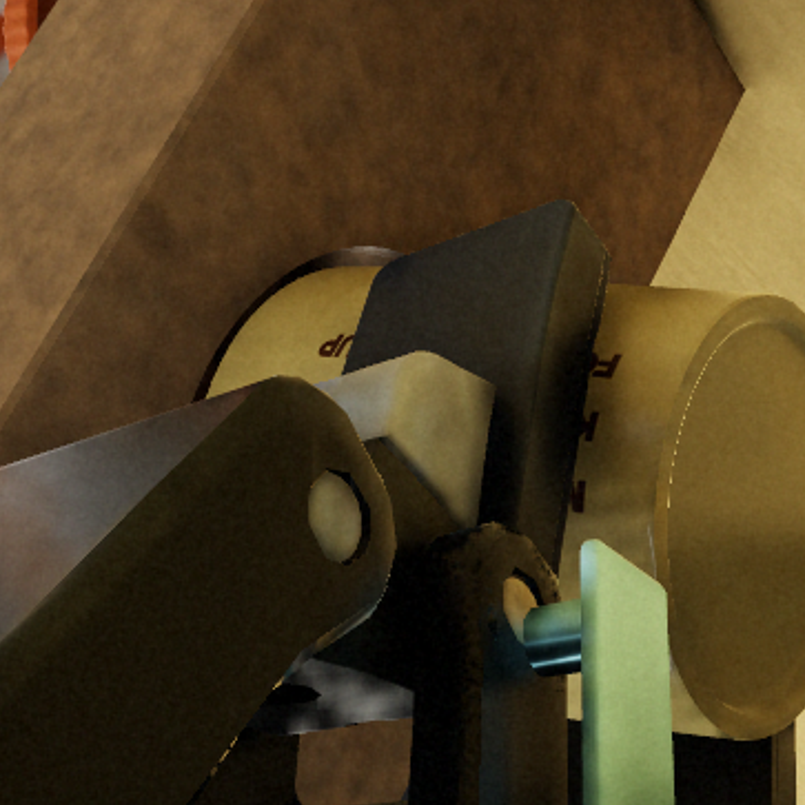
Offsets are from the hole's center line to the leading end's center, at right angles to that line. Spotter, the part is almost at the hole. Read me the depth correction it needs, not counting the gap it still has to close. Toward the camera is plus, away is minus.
-6.0 mm

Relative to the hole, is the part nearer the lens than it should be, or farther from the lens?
Nearer

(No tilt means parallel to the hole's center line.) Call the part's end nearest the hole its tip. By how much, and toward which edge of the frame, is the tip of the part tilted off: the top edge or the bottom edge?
10° toward the bottom edge
